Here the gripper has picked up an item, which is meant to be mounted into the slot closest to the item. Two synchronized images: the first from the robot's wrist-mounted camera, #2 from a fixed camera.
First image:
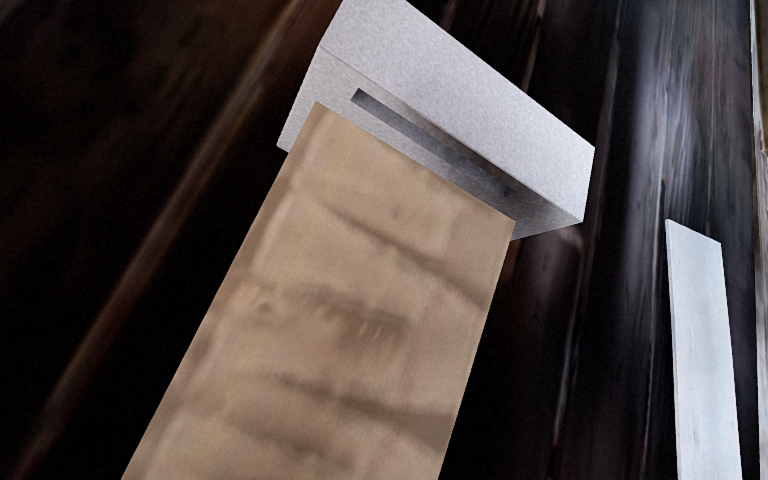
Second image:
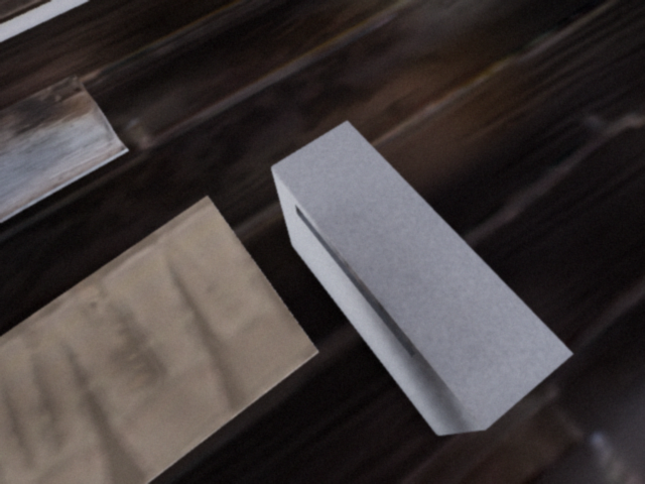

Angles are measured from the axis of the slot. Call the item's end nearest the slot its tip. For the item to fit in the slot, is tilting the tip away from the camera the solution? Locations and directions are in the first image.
Yes

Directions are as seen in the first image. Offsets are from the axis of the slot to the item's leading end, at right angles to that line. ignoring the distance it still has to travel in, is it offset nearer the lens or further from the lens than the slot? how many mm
nearer the lens, 26.0 mm

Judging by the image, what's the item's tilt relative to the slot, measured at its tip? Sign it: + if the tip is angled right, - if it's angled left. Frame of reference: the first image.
1.8°

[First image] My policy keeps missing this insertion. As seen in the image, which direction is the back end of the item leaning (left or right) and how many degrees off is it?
Left, 1.8 degrees
